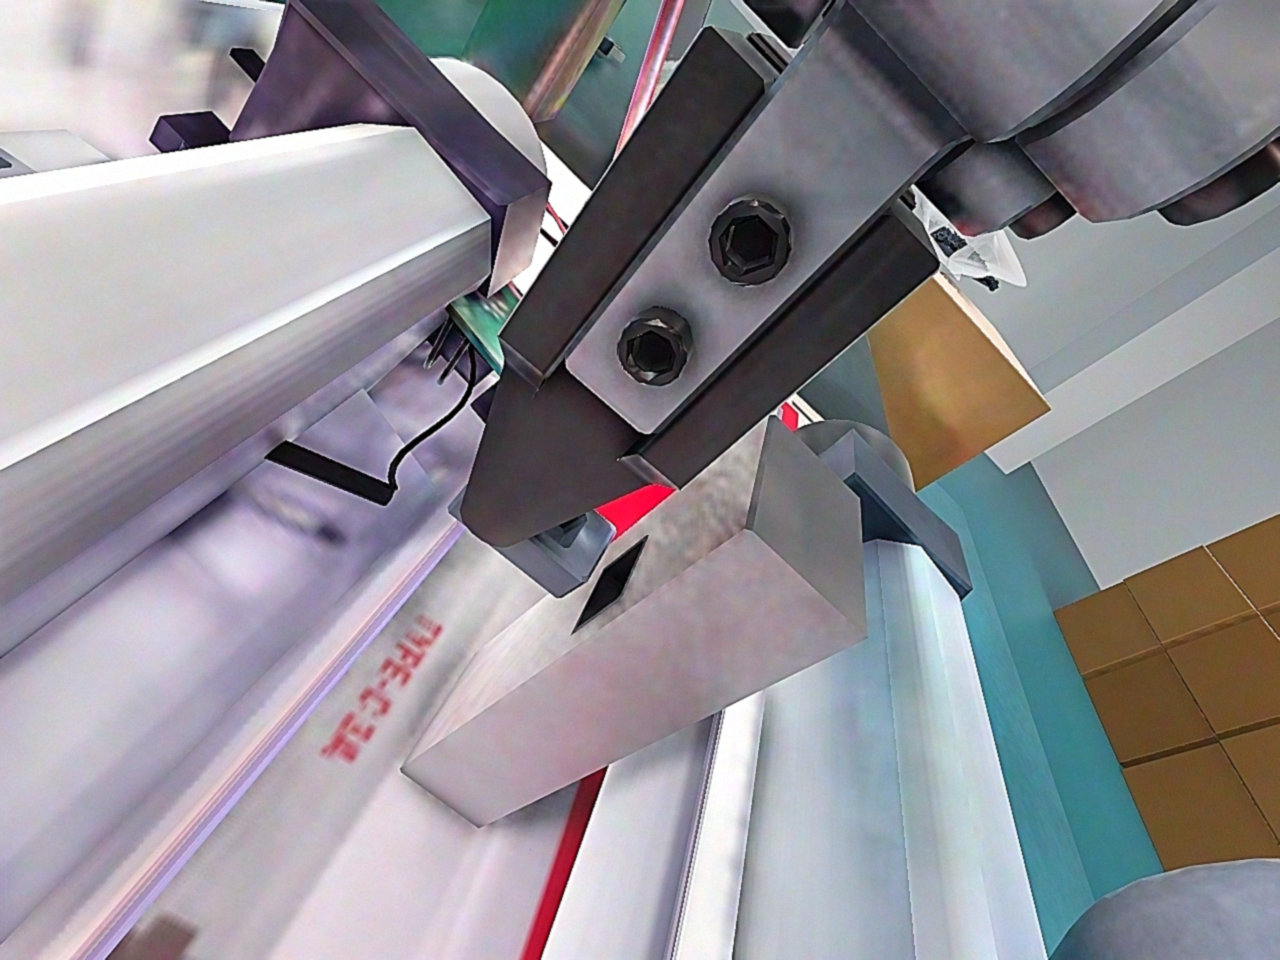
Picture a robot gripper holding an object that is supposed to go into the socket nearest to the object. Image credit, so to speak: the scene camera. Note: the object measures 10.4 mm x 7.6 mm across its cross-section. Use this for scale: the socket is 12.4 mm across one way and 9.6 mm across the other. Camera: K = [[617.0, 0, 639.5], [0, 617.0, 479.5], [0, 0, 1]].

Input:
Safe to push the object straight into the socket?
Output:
No. Turn the object 13 deg counterclockwise, as seen from its rear end. Then push it straight in.

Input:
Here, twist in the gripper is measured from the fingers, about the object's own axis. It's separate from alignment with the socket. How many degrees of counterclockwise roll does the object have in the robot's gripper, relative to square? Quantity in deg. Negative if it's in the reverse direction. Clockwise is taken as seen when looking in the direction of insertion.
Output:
-11

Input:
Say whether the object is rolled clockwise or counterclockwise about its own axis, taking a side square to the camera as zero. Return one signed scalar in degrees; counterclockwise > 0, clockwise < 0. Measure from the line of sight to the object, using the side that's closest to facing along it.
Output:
34

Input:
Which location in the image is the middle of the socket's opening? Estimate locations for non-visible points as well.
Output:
(611, 582)

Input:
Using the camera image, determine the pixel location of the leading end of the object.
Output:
(590, 564)

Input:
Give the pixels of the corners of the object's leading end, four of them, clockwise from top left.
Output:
(593, 547), (620, 528), (587, 584), (560, 601)

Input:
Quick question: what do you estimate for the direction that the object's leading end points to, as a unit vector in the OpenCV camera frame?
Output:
[0.74, 0.64, 0.19]

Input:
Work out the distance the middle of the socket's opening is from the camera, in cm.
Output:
8.7 cm

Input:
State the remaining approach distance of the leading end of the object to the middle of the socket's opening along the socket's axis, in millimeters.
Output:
4 mm

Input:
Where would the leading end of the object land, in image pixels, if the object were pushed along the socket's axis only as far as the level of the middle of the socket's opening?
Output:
(611, 582)
